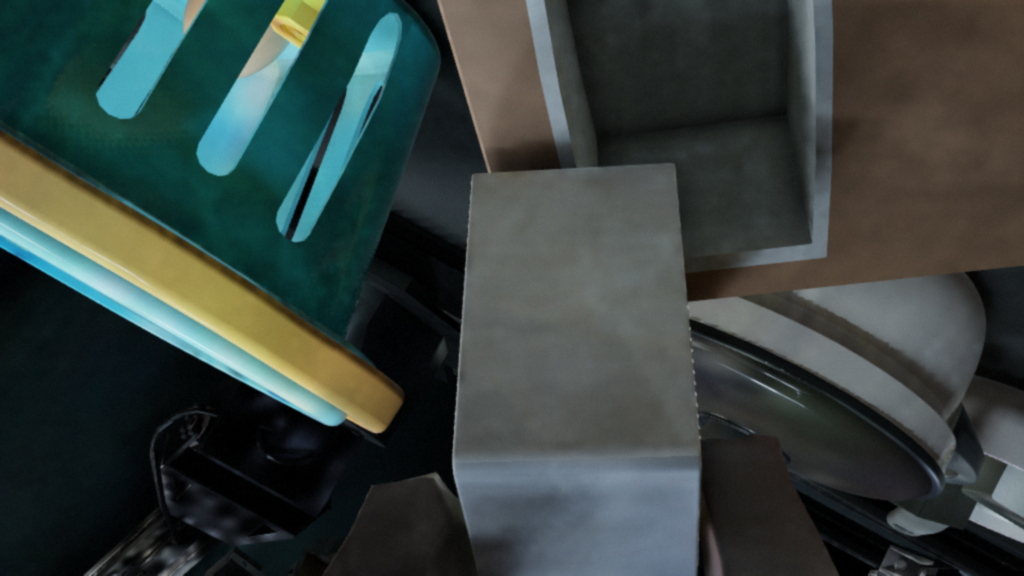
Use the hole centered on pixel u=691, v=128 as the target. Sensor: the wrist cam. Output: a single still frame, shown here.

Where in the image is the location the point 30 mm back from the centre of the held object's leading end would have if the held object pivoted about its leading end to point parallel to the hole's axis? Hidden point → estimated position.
[587, 504]

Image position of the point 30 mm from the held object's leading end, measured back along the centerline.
[585, 503]

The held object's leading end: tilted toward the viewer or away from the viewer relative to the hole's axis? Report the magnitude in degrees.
0 degrees

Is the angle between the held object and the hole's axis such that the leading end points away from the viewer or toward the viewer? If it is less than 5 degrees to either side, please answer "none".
none

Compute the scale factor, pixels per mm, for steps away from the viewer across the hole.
7.1

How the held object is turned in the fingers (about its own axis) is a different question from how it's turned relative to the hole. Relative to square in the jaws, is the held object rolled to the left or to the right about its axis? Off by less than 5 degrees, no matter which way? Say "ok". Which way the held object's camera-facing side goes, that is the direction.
ok

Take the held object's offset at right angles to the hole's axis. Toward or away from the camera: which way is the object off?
Away from the camera

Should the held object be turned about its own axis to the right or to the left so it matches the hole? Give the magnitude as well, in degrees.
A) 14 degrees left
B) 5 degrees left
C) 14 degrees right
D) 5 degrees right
B

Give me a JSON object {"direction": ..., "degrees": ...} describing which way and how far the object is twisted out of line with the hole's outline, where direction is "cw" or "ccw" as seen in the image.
{"direction": "cw", "degrees": 5}

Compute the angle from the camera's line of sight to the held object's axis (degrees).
49 degrees

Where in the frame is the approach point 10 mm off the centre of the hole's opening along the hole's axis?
[699, 196]

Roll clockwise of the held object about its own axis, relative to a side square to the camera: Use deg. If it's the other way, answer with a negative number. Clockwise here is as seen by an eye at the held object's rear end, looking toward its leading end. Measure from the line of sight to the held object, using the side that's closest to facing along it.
-3

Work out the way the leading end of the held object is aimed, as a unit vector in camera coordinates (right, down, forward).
[0.03, -0.76, 0.65]

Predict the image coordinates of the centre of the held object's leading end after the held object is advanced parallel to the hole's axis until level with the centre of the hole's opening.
[581, 260]

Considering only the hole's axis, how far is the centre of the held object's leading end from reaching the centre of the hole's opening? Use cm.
0.3 cm

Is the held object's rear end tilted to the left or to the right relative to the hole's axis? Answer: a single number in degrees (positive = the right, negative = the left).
0

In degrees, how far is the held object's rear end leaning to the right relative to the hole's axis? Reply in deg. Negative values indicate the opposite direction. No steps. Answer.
0

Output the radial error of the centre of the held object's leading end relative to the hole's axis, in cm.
2.4 cm
